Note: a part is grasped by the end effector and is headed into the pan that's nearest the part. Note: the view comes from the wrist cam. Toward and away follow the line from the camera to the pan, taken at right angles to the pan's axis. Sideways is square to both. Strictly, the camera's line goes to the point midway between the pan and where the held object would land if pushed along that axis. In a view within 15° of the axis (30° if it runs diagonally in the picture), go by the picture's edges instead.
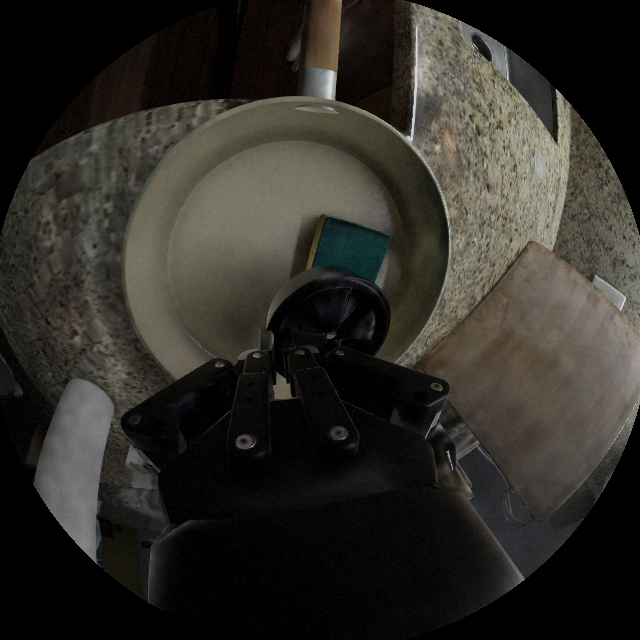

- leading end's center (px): (323, 317)
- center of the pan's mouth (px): (312, 298)
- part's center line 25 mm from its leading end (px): (334, 334)
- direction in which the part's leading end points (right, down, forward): [-0.28, -0.47, 0.84]
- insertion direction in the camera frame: [-0.31, -0.54, 0.79]
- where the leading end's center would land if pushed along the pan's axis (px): (321, 314)

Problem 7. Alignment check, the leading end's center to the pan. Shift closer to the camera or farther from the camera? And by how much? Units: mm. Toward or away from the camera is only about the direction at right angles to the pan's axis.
closer, 18 mm

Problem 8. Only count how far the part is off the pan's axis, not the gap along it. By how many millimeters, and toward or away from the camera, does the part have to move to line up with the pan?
18 mm toward the camera.

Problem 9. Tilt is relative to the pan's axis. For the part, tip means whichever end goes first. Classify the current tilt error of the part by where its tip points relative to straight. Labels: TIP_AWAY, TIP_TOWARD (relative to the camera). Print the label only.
TIP_AWAY

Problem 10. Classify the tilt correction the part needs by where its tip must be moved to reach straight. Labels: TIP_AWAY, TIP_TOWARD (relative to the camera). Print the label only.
TIP_TOWARD
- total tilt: 5°
